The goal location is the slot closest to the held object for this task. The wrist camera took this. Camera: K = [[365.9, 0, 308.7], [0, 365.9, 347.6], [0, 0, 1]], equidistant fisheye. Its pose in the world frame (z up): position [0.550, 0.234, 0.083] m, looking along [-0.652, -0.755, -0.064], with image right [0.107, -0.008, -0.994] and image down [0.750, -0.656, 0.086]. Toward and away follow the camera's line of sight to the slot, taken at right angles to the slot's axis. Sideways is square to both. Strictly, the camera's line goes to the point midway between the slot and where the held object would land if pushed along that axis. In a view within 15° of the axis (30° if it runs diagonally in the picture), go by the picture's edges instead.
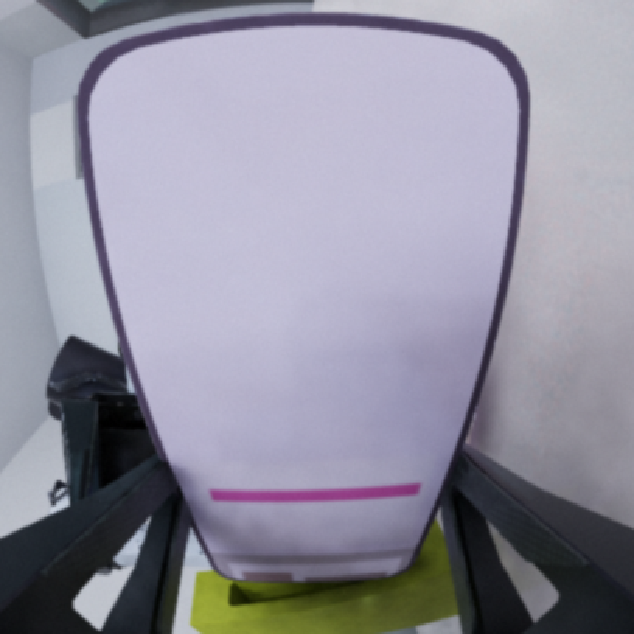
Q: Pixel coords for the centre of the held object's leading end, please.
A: (313, 573)
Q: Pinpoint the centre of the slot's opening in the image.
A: (317, 579)
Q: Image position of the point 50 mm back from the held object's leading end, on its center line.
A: (312, 507)
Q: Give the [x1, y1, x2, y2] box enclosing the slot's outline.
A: [228, 541, 415, 606]
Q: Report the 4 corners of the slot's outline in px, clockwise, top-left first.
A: (229, 581), (406, 541), (415, 566), (228, 606)
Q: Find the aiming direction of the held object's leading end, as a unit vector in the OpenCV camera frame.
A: [0.02, 0.86, 0.52]
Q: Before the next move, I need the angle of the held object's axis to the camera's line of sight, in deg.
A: 23.7°
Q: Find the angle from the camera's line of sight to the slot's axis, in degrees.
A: 32.9°
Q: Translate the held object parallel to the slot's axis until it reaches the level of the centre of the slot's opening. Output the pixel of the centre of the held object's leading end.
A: (318, 582)
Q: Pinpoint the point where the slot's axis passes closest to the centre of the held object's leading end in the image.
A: (312, 569)
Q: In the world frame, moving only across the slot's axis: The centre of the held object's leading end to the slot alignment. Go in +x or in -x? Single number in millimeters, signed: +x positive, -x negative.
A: -2
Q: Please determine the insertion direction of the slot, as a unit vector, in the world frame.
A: [0.44, -0.87, -0.21]
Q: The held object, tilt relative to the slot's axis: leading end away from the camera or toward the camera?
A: away
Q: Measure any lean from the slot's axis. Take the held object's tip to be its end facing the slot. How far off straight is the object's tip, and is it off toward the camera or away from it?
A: 12.5°, away from the camera
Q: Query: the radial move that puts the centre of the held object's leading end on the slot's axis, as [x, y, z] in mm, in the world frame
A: [-1.5, -0.8, 0.2]
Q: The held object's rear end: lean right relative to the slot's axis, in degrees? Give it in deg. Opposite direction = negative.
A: +10.4
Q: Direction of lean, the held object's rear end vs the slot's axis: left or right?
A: right
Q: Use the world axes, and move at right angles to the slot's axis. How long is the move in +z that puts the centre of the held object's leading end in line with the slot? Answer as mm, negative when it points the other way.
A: 0
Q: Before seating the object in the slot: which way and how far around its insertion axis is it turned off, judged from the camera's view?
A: clockwise 5.6°
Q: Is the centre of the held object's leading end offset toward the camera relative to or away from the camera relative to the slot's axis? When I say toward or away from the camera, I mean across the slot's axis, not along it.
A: toward
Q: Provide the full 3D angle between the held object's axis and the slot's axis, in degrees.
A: 16.2°
